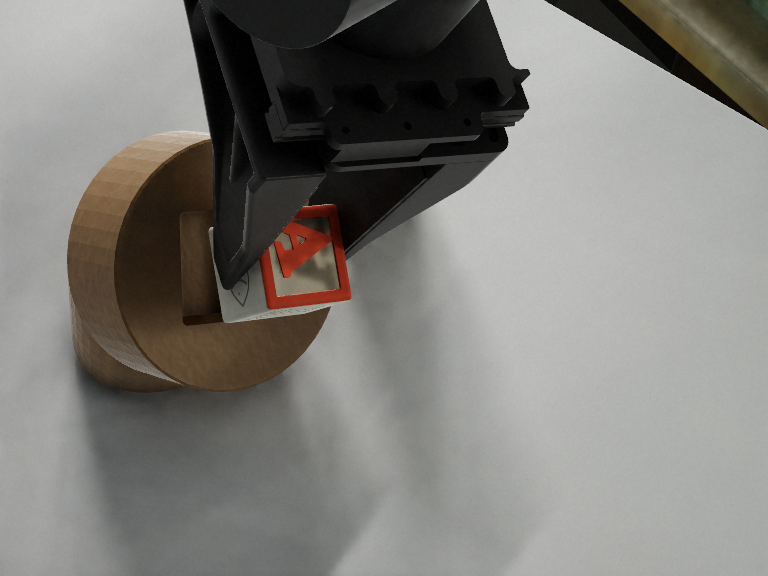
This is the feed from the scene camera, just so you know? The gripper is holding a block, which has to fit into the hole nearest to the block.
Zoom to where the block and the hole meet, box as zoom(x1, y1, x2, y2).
zoom(160, 160, 360, 360)
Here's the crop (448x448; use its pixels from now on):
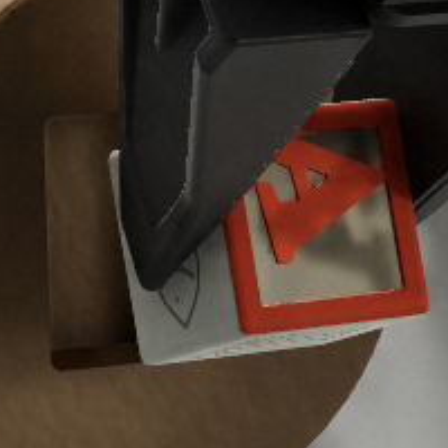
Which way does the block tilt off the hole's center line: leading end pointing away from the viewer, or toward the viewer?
away
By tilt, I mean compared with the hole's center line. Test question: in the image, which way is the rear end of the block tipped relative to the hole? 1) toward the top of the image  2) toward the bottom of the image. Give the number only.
1
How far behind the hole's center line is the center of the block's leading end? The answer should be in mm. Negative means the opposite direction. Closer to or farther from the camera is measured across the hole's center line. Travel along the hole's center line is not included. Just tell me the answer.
0.4
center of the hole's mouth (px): x=159, y=235
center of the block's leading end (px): x=216, y=249
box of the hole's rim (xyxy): [43, 98, 272, 374]
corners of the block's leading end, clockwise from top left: x=103, y=153, x=291, y=133, x=326, y=344, x=138, y=369
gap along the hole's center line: 15.6 mm
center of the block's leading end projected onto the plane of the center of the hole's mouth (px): x=161, y=238
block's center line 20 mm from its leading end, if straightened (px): x=288, y=264
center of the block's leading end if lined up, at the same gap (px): x=213, y=246
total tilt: 15°
